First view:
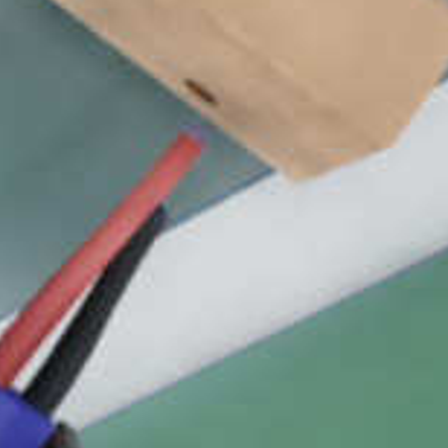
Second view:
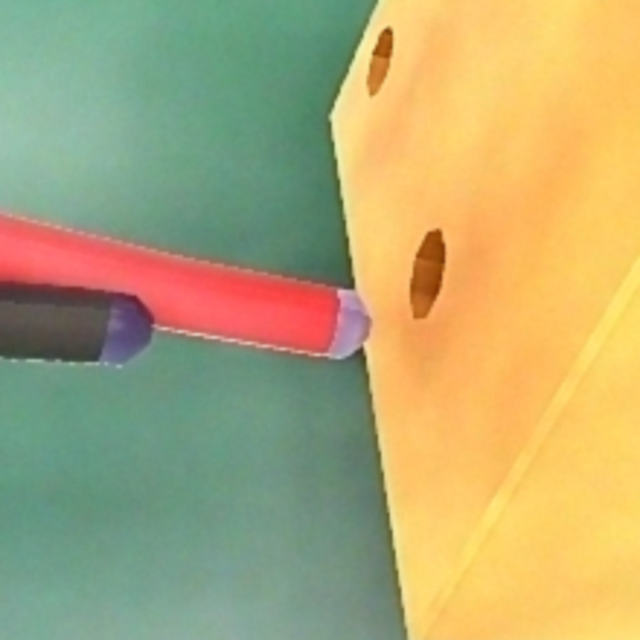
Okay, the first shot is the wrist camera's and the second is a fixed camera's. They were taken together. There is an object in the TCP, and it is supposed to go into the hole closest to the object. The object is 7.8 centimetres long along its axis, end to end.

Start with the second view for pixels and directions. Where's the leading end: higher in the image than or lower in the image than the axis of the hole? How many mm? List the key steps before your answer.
Leading end at [368, 327], hole at [427, 273]
Gap along the axis ≈ 4.0 mm
Pushed straight in, it lands at [419, 335]
Its miss has a component of 62.4 px toward the bottom of the picture
Scale that way ≈ 12.86 px/mm
Offset = 62.4 / 12.86 = 4.9 mm
=> 4.9 mm lower
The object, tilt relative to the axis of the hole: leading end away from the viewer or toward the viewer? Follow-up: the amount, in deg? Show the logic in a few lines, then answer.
If it were straight, the object would be seen about 72° from end-on
It's seen about 73° from end-on
Its tail end leans 73 - 72 = 1° away from the viewer, so its leading end points toward the viewer
=> 1 degree toward
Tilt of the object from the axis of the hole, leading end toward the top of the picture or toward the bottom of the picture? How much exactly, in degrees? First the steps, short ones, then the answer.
Leading end at [368, 327]
20 mm back along its center line: [77, 287]
If it were straight, that would be at [79, 281]
The difference has a component of 6.9 px toward the bottom of the picture
At about 15.08 px/mm, that's 6.9 / 15.08 = 0.5 mm
Its tail end leans asin(0.5 / 20) = 1° that way, so its leading end points toward the top of the picture
=> 1 degree up
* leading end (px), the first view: [202, 127]
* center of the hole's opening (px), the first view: [201, 92]
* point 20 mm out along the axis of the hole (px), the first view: [130, 184]
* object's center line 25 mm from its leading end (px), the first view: [115, 243]
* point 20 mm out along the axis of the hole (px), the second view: [158, 222]
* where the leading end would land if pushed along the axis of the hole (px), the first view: [216, 109]
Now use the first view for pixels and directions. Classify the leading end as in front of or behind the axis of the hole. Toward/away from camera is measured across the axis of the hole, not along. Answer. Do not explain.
behind
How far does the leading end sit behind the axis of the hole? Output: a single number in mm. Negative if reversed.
+3.2
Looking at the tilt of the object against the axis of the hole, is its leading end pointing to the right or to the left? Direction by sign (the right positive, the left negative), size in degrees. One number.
-1
